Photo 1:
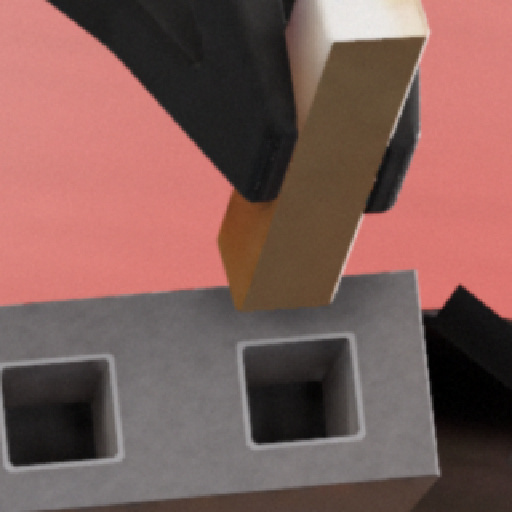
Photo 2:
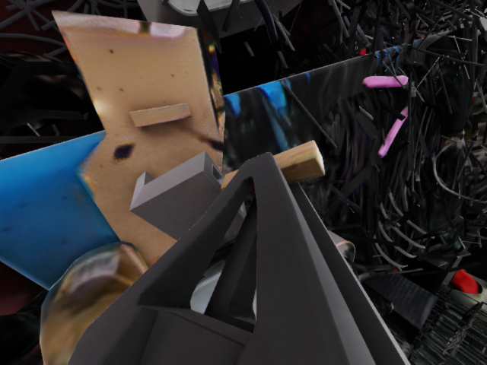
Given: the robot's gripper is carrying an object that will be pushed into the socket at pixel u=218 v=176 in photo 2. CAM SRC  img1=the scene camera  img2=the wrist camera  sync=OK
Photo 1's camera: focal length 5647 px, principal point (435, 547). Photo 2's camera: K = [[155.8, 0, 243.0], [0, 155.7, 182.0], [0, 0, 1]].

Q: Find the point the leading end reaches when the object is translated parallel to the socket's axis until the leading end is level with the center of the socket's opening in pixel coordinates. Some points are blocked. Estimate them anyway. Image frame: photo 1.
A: (268, 283)

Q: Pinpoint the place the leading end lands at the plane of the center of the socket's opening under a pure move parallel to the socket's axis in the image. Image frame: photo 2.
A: (220, 190)

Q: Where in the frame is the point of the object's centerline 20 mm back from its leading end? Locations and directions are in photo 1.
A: (311, 163)

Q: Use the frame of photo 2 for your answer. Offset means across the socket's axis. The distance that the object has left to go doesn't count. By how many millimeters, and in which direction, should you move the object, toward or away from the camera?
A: 8.9 mm away from the camera

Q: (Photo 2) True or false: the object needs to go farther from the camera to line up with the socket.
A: True

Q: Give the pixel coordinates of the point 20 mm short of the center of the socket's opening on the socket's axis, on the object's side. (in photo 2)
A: (246, 161)

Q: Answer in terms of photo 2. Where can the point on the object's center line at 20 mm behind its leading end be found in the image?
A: (258, 177)

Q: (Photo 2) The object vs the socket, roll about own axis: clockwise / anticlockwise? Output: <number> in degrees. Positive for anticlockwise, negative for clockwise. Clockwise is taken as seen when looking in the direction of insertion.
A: 3

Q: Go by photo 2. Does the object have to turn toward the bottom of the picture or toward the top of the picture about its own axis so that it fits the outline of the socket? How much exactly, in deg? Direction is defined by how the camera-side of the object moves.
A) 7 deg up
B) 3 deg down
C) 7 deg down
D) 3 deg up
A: D

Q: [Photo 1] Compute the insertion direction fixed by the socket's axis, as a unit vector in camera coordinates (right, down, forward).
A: [-0.13, 0.13, 0.98]

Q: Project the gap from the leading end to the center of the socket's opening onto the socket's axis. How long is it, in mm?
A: 5.7 mm

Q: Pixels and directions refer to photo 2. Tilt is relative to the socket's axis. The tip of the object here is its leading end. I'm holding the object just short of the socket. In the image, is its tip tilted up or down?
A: Up

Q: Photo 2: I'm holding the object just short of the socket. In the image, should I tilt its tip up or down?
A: Down

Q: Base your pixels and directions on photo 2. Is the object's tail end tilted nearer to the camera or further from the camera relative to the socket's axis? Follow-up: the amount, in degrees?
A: nearer, 26 deg

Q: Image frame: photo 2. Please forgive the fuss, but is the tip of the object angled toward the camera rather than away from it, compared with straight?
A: No

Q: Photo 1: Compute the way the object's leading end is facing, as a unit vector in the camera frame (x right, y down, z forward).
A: [-0.23, 0.54, 0.81]

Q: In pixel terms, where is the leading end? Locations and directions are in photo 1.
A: (273, 273)

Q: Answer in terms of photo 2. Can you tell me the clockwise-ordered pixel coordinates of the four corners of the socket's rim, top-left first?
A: (212, 164), (222, 177), (223, 187), (212, 174)

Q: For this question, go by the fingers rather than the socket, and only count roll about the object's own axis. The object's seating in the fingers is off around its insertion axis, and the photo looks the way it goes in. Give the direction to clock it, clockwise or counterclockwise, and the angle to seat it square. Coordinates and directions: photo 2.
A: counterclockwise, 2°

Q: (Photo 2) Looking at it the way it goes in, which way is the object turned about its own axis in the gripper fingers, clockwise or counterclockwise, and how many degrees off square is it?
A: 2° clockwise

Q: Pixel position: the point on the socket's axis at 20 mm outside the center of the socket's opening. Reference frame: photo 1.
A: (320, 360)

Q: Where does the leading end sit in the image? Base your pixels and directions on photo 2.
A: (229, 186)

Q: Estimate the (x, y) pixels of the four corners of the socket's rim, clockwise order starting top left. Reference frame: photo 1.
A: (241, 346), (349, 336), (360, 435), (252, 445)

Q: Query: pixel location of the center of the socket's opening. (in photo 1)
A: (301, 390)

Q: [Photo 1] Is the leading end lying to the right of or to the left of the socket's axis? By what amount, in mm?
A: left, 3.7 mm
